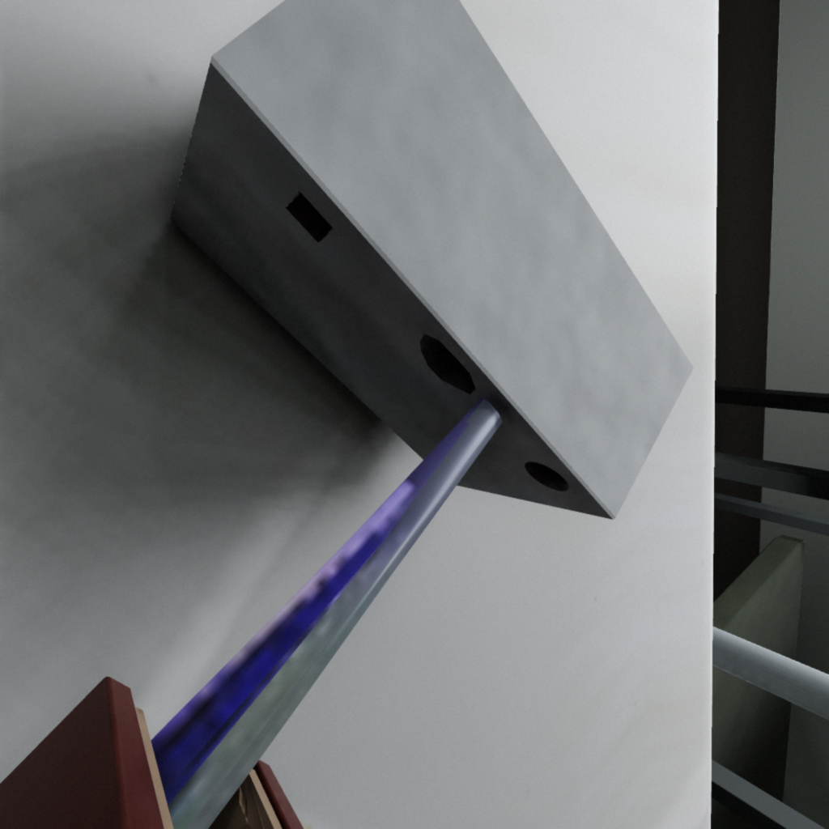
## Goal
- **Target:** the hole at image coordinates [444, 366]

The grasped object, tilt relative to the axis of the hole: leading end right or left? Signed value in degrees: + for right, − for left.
+6
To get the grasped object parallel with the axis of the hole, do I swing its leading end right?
No
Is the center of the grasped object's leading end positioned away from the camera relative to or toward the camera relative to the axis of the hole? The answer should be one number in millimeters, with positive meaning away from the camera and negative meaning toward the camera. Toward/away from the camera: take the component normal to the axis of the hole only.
+1.0
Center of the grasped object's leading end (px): (491, 410)
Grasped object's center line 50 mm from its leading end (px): (254, 688)
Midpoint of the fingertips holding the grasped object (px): (121, 820)
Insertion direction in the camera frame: [0.56, -0.76, 0.33]
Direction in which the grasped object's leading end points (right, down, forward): [0.64, -0.70, 0.31]
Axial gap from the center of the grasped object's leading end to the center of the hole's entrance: 1.2 mm
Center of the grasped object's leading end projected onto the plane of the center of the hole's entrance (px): (495, 405)
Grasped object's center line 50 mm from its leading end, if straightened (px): (285, 717)
